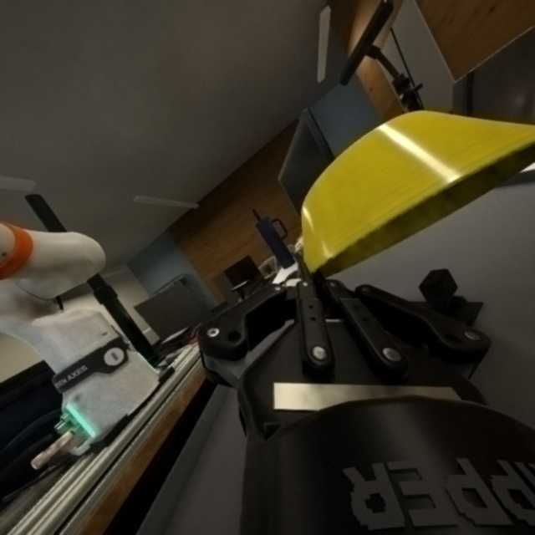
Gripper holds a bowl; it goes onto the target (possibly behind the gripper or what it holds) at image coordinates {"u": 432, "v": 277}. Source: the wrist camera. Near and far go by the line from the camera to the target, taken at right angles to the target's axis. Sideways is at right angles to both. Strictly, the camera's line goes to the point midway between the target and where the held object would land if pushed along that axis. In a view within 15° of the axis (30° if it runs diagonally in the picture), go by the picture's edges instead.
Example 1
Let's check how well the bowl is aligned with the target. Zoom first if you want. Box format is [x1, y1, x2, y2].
[215, 10, 535, 330]
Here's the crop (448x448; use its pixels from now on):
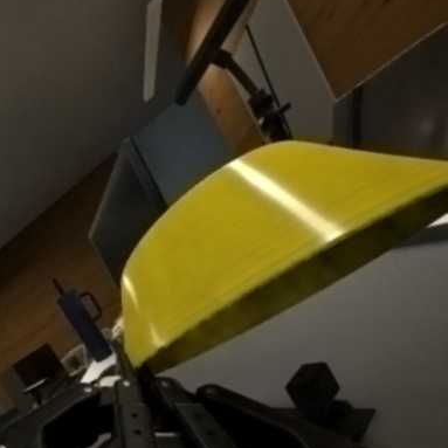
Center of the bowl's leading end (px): (257, 315)
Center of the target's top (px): (304, 373)
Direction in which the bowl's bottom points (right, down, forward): [0.43, 0.87, -0.25]
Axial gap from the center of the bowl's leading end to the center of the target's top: 54.7 mm
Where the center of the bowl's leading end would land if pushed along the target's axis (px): (299, 389)
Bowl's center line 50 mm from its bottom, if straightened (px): (216, 244)
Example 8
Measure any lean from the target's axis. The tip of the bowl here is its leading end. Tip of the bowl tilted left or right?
Right
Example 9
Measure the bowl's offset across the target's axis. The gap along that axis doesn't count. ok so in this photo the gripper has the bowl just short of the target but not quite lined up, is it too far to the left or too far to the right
too far to the left
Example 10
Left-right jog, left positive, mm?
-6.5 mm
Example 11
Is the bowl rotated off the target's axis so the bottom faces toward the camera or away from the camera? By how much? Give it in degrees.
Toward, 21°
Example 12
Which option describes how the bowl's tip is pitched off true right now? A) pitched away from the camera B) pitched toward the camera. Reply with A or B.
B
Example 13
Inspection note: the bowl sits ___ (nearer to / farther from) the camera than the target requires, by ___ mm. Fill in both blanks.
Nearer to, 18.0 mm
